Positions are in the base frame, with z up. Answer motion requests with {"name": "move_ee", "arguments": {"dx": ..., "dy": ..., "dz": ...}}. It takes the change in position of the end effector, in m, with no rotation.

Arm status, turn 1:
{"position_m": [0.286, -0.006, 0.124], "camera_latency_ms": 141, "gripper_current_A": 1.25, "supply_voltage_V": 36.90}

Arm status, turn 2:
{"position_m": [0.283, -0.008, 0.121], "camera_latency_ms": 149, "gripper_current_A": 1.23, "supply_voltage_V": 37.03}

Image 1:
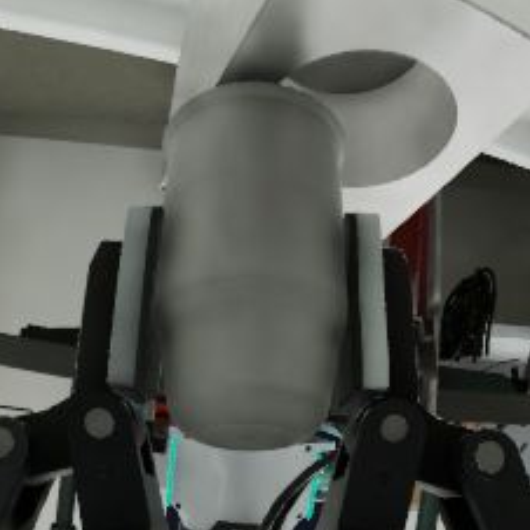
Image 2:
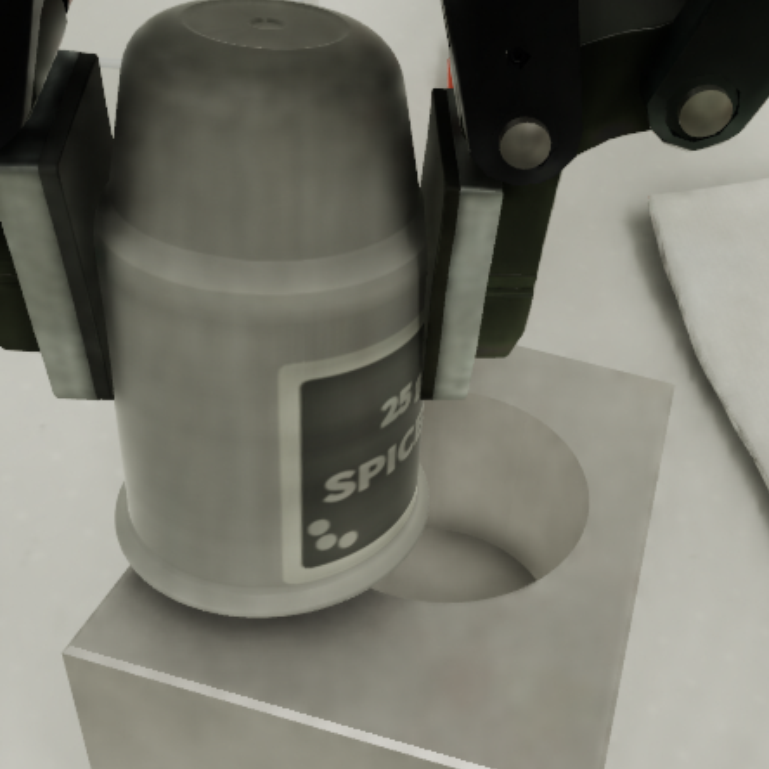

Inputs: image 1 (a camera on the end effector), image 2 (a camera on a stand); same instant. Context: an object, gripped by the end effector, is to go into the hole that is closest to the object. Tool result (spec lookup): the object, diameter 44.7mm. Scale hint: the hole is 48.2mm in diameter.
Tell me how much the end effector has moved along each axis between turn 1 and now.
[-0.003, -0.002, -0.003]

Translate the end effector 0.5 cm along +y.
{"name": "move_ee", "arguments": {"dx": 0.000, "dy": 0.005, "dz": 0.000}}
